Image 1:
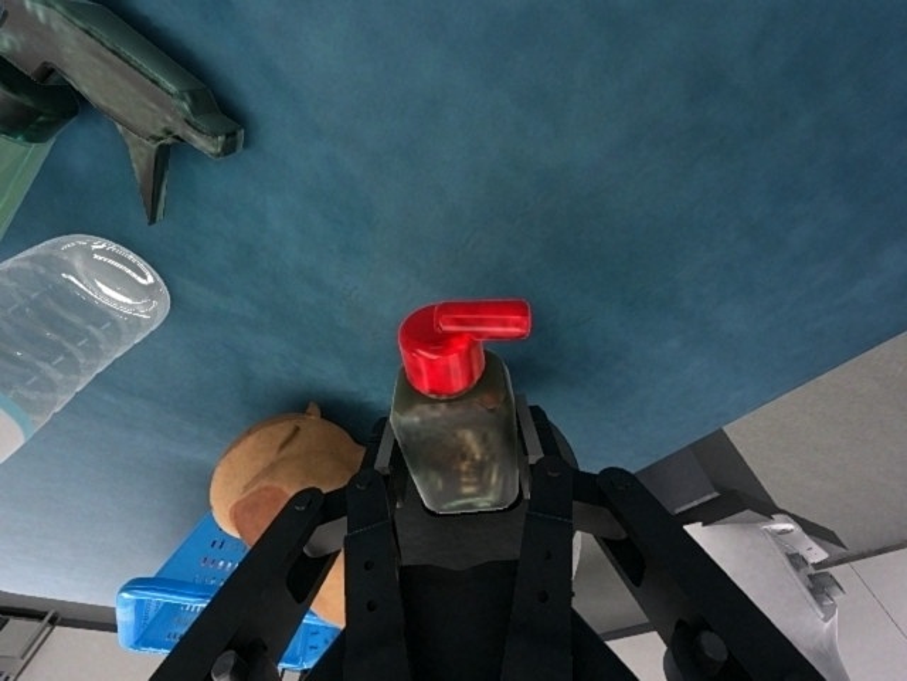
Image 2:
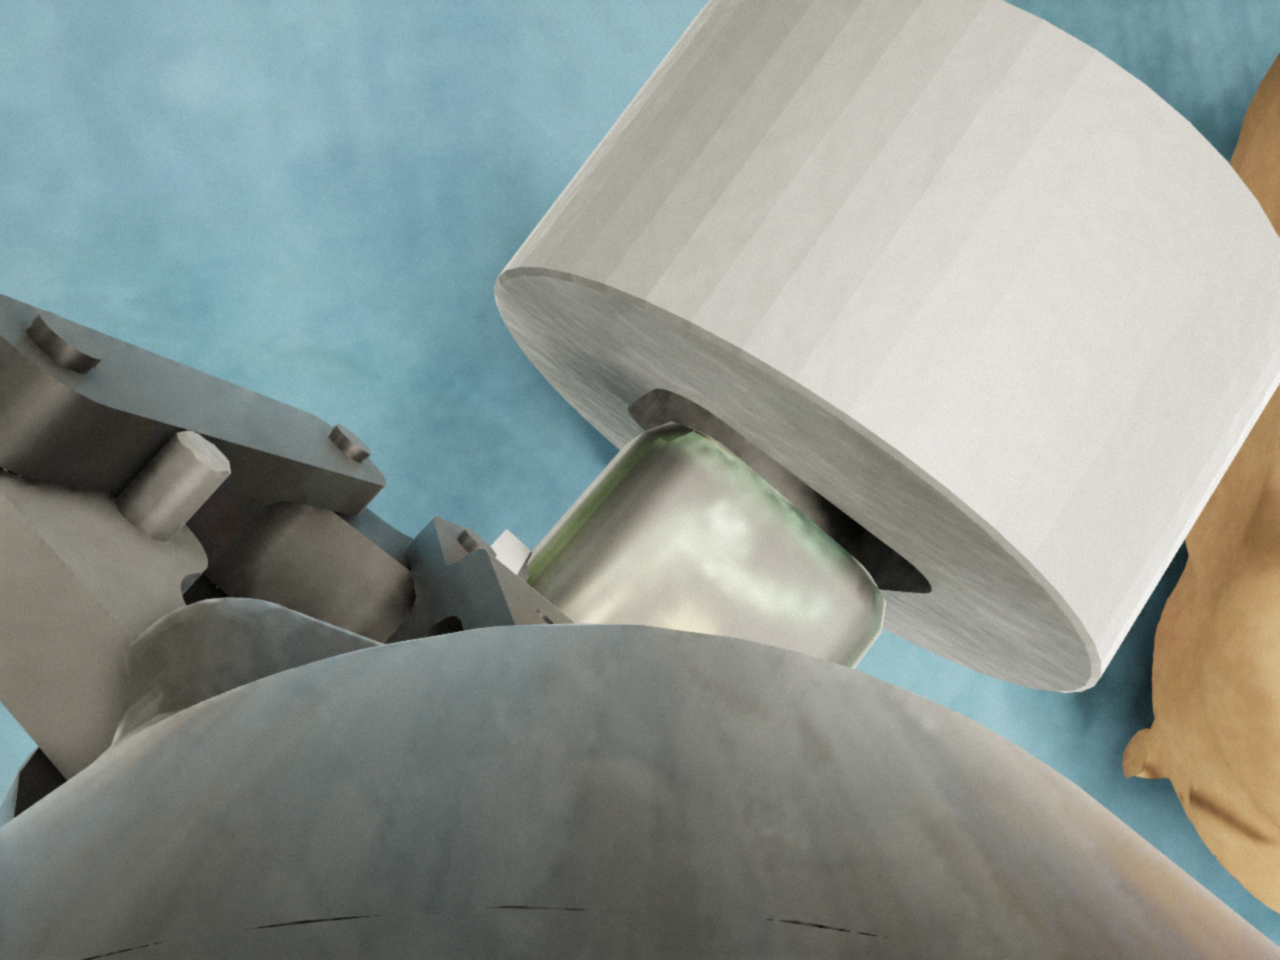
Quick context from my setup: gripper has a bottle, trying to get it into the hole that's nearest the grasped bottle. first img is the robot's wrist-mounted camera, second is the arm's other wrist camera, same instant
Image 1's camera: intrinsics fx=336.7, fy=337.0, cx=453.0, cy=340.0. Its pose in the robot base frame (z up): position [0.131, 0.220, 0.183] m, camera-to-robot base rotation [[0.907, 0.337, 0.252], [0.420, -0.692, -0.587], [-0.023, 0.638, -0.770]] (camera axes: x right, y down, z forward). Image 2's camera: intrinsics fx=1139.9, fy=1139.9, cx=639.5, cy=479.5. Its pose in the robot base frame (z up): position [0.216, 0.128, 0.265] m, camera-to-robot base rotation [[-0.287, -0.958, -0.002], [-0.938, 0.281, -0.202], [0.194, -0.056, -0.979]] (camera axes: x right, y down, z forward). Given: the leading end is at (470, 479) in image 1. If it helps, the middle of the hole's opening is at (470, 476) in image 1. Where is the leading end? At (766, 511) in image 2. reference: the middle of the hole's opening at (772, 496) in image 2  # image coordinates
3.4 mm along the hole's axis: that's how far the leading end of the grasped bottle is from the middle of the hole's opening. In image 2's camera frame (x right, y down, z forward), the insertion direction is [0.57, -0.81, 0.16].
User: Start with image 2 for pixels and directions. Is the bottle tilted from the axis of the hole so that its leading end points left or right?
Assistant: right
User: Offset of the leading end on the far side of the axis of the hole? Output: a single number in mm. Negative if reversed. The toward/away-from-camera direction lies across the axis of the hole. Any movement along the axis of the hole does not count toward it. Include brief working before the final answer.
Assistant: Image 2: leading end at (766, 511), hole at (772, 496)
Image 1: leading end at (470, 479), hole at (470, 476)
Let g be the gap along the axis, d the offset away from image 2's camera, and s the offset to the right in image 2
s ≈ 0.6 mm
In image 2 it looks 2.5 mm out along the axis: 0.98 g + 0.21 d = 2.5
In image 1 it looks -1.5 mm out along the axis: 0.5 g + 0.86 d + 0.07 s = -1.5
Solving: g = 3.4 mm, d = -3.7 mm
=> -3.7
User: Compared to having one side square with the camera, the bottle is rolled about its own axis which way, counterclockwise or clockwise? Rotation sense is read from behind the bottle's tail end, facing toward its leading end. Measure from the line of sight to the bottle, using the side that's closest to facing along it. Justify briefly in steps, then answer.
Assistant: Across its leading end, its midline runs from (663, 422) to (867, 598)
Square to the camera, that would run from (660, 426) to (874, 598)
So it's rolled about 10° clockwise
=> clockwise
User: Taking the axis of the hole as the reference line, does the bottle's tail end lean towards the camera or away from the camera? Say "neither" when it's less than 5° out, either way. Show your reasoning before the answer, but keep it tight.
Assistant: If it were straight, the bottle would be seen about 78° from end-on
It's seen about 78° from end-on
Its tail end leans 78 - 78 = 0°
=> neither
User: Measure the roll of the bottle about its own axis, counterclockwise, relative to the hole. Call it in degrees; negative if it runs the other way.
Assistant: 2
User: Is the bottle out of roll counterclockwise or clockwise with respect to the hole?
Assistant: counterclockwise
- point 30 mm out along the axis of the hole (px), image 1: (458, 443)
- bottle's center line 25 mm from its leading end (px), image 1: (464, 452)
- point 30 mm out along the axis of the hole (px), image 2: (664, 653)
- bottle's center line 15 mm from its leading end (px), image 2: (705, 586)
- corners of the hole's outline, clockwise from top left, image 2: (618, 411), (668, 379), (955, 596), (853, 587)
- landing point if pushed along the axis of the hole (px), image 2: (778, 493)
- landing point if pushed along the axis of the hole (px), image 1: (471, 483)
